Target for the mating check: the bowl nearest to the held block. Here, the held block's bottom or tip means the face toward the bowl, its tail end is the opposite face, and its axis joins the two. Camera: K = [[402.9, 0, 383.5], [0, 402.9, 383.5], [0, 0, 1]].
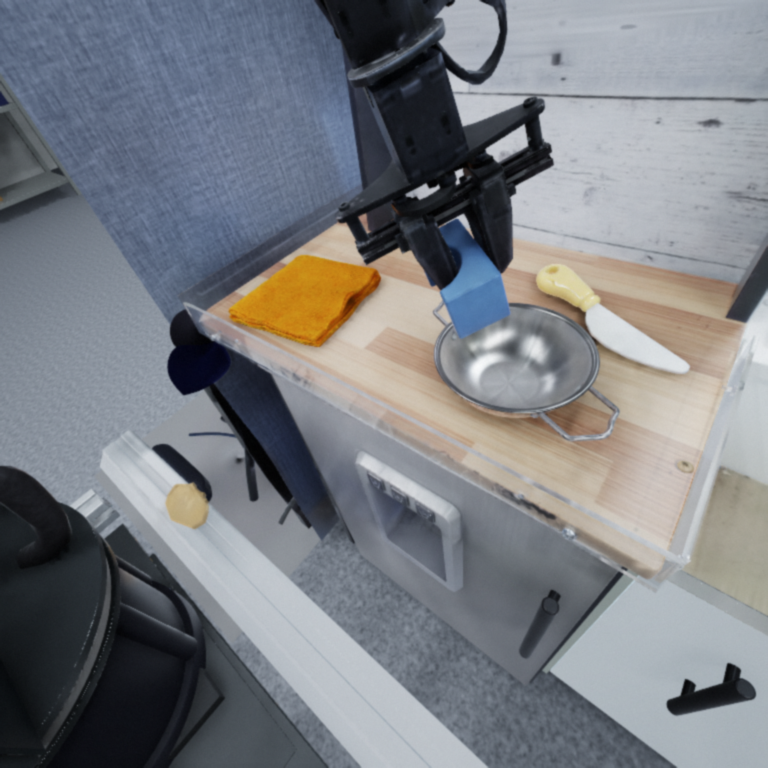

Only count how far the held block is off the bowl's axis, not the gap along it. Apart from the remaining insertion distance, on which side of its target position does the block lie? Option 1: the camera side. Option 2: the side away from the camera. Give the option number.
2
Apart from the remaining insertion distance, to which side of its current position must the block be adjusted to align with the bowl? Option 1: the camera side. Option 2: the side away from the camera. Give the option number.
1
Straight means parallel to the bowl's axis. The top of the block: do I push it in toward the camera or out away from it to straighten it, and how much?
Out away from the camera, 10 degrees
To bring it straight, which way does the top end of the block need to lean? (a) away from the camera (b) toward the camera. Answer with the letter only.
a
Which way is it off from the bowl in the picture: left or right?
Left
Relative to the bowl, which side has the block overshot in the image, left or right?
Left
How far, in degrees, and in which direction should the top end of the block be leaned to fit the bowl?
14° to the right
